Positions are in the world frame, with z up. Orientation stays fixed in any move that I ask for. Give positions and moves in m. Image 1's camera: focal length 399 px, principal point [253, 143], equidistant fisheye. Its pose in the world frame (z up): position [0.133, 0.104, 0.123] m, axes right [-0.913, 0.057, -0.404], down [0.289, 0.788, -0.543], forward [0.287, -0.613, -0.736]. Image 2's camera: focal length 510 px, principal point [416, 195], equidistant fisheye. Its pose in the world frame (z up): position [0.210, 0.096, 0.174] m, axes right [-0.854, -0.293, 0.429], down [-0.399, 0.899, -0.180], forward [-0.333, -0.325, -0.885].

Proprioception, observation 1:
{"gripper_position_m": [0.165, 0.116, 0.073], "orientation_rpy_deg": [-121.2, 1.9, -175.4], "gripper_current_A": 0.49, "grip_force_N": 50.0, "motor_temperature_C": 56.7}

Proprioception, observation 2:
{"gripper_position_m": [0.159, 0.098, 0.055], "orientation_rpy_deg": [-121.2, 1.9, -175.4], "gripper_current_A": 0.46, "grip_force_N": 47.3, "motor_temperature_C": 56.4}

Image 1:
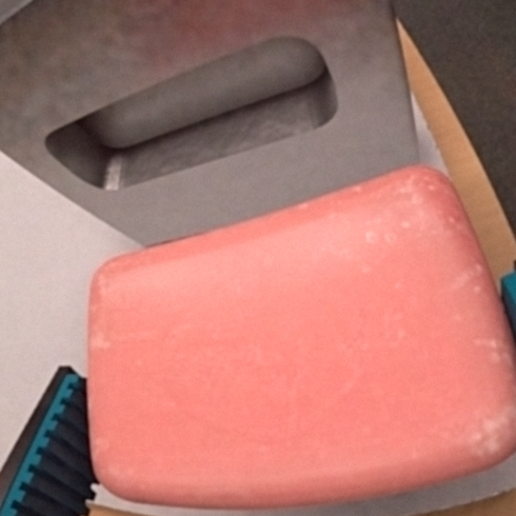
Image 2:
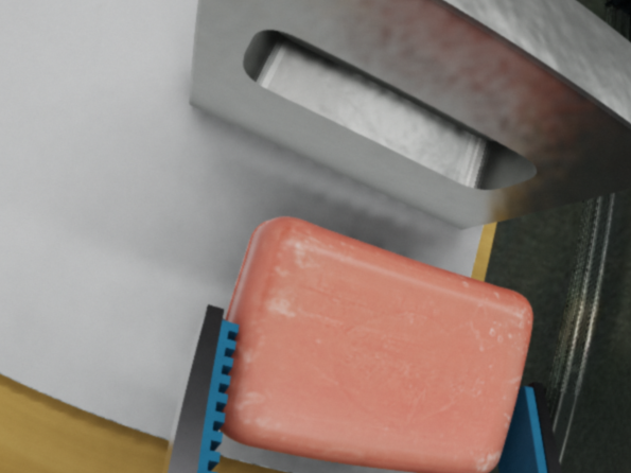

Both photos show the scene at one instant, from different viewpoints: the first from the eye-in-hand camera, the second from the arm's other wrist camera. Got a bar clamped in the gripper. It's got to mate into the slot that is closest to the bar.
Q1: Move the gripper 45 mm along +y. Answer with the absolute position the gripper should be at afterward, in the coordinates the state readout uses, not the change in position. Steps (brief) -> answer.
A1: Now at [0.159, 0.098, 0.055]
Move by [0.000, 0.045, 0.000]
x: 0.159 + 0.000 = 0.159
y: 0.098 + 0.045 = 0.143
z: 0.055 + 0.000 = 0.055
Final answer: [0.159, 0.143, 0.055]

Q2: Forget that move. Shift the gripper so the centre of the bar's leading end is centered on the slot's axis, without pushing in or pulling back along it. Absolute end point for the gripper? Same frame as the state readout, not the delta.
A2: [0.177, 0.098, 0.062]
